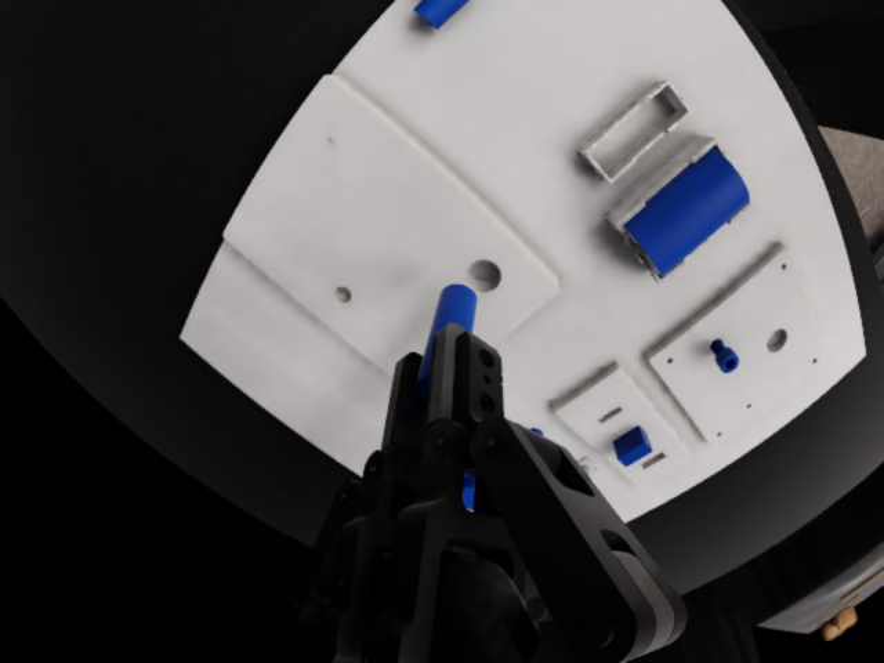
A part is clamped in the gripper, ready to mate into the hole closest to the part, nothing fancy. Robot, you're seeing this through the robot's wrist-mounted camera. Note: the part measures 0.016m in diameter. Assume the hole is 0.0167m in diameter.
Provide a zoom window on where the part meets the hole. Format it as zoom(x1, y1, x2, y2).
zoom(400, 230, 540, 370)
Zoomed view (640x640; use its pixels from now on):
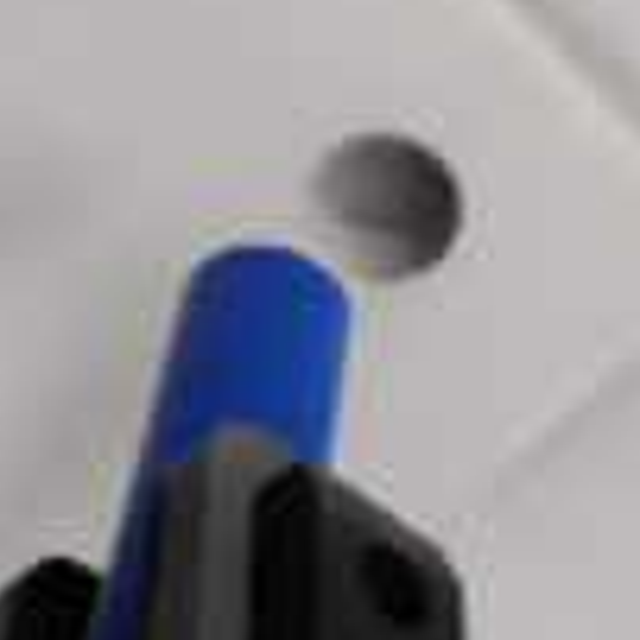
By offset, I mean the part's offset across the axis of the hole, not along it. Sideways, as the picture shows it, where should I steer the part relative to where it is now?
Further right
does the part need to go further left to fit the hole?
no
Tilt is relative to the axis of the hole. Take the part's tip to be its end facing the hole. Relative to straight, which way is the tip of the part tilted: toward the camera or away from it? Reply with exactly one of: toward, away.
toward
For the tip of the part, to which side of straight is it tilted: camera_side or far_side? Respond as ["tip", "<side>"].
["tip", "camera_side"]
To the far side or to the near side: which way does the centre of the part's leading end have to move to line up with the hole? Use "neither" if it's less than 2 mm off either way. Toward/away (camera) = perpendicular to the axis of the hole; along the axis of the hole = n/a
neither
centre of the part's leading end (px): [266, 311]
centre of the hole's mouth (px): [379, 210]
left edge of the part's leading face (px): [180, 298]
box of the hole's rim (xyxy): [299, 135, 459, 283]
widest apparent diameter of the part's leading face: 174 px
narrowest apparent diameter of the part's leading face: 133 px
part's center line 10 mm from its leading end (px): [251, 382]
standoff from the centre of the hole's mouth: 25 mm
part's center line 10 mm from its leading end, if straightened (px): [256, 361]
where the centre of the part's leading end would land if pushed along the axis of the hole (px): [285, 207]
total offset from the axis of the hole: 10 mm
